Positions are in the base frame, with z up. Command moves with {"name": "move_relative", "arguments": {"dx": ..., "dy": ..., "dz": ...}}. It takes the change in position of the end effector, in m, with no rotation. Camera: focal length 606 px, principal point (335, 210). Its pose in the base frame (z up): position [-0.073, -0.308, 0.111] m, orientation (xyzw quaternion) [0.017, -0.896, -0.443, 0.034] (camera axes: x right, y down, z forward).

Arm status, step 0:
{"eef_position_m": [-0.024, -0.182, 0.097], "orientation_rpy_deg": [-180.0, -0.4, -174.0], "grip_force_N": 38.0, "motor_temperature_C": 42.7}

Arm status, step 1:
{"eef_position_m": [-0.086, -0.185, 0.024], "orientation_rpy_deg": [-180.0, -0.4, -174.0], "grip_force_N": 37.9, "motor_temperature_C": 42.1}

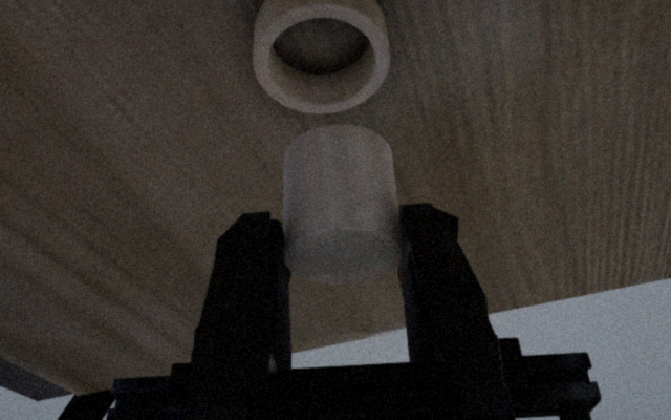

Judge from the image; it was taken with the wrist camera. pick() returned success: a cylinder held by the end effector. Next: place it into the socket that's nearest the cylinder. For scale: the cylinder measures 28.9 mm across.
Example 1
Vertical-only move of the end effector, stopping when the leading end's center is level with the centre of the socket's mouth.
{"name": "move_relative", "arguments": {"dx": 0.000, "dy": 0.000, "dz": -0.035}}

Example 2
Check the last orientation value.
[-180.0, -0.4, -174.0]
